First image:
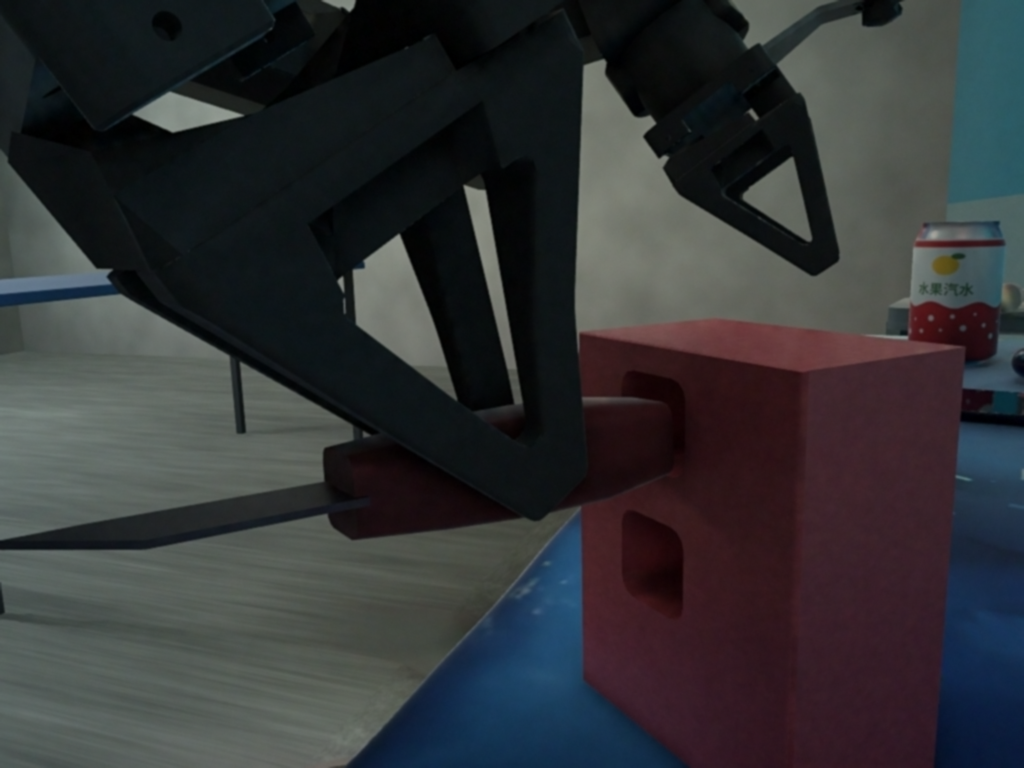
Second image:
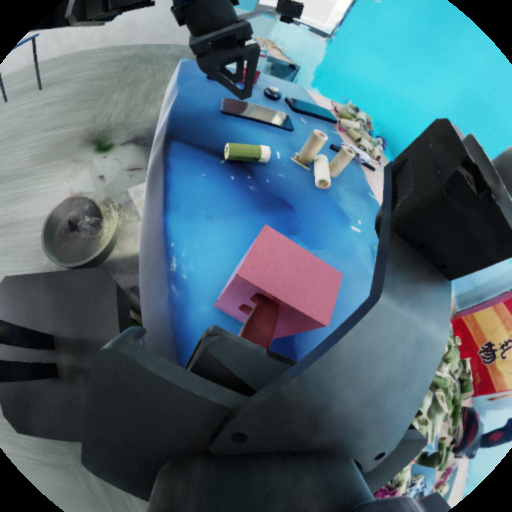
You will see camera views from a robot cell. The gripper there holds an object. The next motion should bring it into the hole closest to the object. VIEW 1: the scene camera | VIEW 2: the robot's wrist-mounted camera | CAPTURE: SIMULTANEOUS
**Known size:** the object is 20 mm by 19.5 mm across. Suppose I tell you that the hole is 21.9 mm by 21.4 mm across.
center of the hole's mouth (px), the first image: (651, 422)
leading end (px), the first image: (647, 435)
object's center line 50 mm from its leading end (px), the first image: (438, 474)
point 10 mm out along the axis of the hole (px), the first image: (614, 428)
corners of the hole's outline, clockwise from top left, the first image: (621, 367), (685, 381), (684, 482), (621, 458)
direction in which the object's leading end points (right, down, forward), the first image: [0.85, -0.11, 0.52]
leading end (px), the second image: (266, 309)
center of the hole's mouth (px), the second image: (266, 303)
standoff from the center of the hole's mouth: 0.0030 m
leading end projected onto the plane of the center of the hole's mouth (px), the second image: (268, 305)
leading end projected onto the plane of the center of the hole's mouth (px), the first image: (658, 433)
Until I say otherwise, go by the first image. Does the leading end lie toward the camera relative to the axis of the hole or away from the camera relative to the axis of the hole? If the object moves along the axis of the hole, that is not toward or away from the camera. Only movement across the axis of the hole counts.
toward
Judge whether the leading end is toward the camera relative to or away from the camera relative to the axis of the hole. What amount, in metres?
toward, 0.0016 m
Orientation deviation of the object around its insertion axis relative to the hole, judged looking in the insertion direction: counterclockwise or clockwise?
counterclockwise
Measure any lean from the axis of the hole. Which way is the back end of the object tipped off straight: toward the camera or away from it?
The back end is tipped toward the camera.
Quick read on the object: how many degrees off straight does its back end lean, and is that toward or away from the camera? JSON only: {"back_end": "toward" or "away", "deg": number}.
{"back_end": "toward", "deg": 3}
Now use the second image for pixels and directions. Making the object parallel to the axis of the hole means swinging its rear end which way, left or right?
left
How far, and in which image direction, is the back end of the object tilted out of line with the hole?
3° to the right
